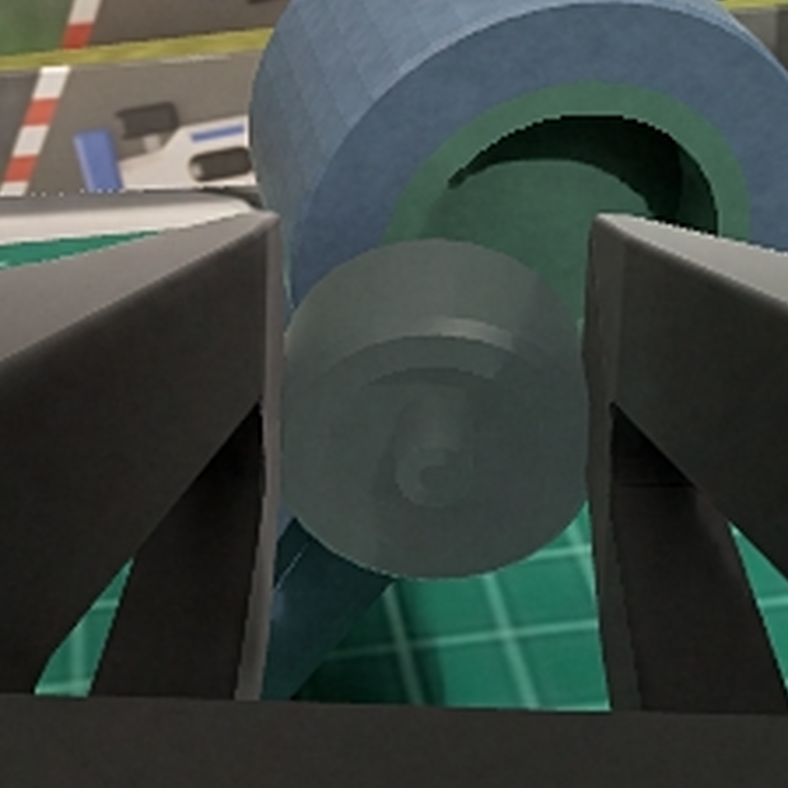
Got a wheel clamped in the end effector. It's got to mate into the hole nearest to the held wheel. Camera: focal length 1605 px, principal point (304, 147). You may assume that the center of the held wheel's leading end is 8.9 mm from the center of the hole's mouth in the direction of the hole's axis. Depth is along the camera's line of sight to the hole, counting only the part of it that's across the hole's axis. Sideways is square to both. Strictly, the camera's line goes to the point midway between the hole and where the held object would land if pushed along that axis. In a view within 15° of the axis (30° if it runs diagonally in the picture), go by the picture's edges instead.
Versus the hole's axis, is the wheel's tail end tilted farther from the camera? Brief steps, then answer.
Leading end at (432, 363)
10 mm back along its center line: (433, 452)
If it were straight, that would be at (467, 452)
The difference has a component of 12.0 px closer to the camera
At about 12.02 px/mm, that's 12.0 / 12.02 = 1.0 mm
Its tail end leans asin(1.0 / 10) = 6° that way, so its leading end points farther from the camera
So: No
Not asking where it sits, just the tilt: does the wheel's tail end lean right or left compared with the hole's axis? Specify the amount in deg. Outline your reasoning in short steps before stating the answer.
Leading end at (432, 363)
10 mm back along its center line: (433, 452)
If it were straight, that would be at (467, 452)
The difference has a component of 30.4 px left
At about 15.45 px/mm, that's 30.4 / 15.45 = 2.0 mm
Its tail end leans asin(2.0 / 10) = 12° that way, so its leading end points right
So: 12 degrees left
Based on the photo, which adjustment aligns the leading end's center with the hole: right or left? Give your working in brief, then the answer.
Leading end at (432, 363), hole at (567, 256)
Gap along the axis ≈ 8.9 mm
Pushed straight in, it lands at (404, 295)
Its miss has a component of 162.8 px left
Scale that way ≈ 13.33 px/mm
Offset = 162.8 / 13.33 = 12.2 mm
So: Right
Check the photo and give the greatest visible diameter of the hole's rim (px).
317
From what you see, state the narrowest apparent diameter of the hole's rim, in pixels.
255
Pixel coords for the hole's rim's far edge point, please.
(618, 368)
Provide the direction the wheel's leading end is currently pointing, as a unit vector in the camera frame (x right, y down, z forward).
[0.06, -0.45, 0.89]
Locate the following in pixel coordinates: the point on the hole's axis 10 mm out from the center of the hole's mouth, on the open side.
(610, 329)
